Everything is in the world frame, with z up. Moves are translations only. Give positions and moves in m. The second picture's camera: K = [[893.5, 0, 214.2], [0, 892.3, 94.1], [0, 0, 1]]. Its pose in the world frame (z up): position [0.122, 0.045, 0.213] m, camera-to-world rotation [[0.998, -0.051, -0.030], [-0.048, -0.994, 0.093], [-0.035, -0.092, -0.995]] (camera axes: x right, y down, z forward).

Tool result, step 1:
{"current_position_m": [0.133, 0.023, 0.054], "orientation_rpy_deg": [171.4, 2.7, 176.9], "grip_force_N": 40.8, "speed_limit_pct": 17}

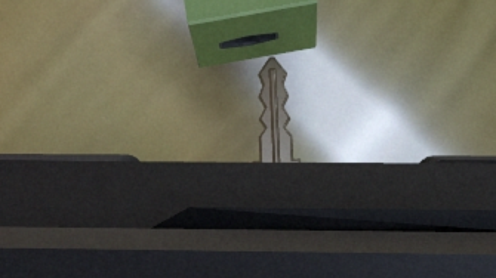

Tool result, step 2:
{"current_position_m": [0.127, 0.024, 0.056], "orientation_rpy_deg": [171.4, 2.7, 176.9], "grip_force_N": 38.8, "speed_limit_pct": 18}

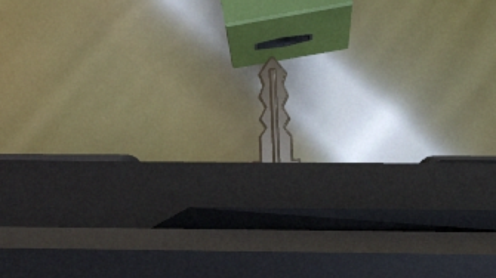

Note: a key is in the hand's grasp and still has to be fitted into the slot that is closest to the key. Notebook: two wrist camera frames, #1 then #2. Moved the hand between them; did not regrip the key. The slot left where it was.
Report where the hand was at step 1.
[0.133, 0.023, 0.054]
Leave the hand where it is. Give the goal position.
[0.127, 0.024, 0.056]
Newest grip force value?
38.8 N
